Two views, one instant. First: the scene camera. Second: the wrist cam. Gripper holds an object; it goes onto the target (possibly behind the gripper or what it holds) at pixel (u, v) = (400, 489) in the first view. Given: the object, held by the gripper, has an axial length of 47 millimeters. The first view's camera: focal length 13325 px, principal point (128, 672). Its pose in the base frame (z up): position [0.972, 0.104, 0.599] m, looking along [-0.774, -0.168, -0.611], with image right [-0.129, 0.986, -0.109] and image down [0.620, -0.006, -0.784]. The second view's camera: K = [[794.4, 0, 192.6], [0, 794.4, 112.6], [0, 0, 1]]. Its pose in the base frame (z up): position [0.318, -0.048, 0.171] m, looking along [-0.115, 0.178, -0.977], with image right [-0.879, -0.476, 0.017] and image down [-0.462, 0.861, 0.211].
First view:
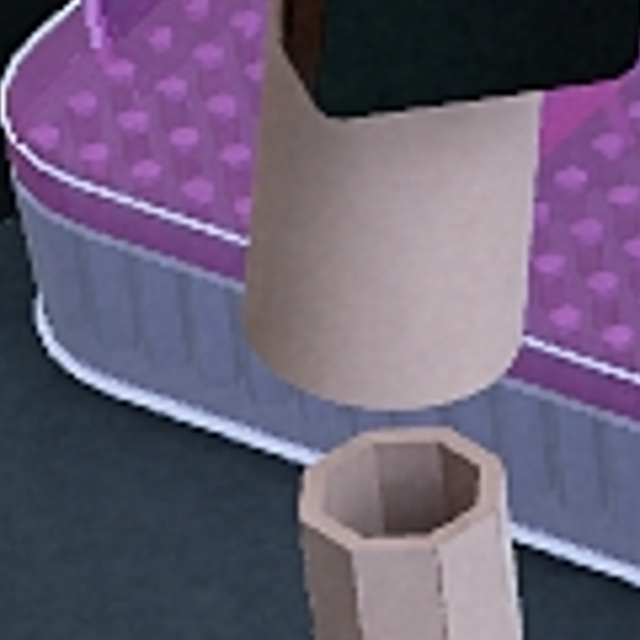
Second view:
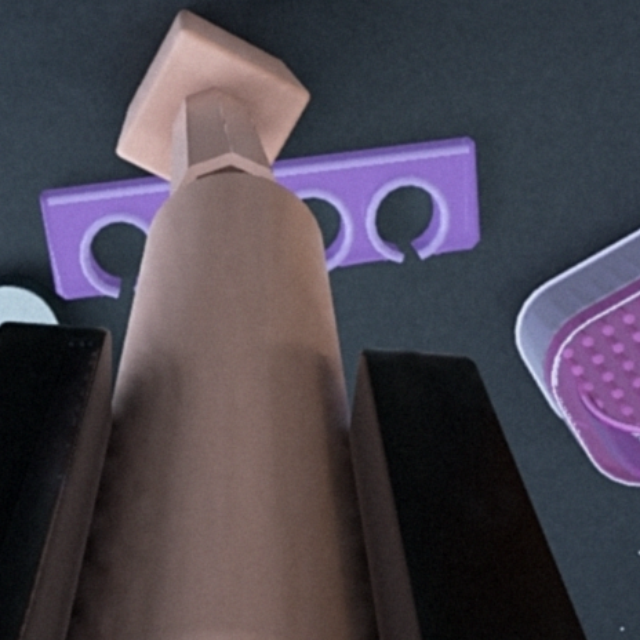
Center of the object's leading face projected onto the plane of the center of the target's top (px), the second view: (226, 209)
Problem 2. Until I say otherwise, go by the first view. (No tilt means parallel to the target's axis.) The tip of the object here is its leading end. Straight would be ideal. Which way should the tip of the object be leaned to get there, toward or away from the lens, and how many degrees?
Toward the lens, 2°
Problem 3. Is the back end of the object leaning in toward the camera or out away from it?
toward
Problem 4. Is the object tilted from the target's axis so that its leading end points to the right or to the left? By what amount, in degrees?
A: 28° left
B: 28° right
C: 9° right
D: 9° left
D
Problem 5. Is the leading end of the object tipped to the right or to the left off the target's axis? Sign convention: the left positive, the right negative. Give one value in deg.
9
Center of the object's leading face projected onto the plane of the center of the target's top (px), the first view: (402, 490)
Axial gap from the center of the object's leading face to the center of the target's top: 13.5 mm
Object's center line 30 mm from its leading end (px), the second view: (227, 486)
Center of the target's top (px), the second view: (227, 208)
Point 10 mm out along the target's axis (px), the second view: (233, 239)
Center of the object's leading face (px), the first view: (382, 322)
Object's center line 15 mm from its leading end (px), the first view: (398, 134)
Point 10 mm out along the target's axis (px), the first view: (385, 365)
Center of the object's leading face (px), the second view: (234, 253)
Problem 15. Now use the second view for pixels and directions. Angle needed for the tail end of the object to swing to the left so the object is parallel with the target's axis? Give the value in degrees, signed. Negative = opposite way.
-6
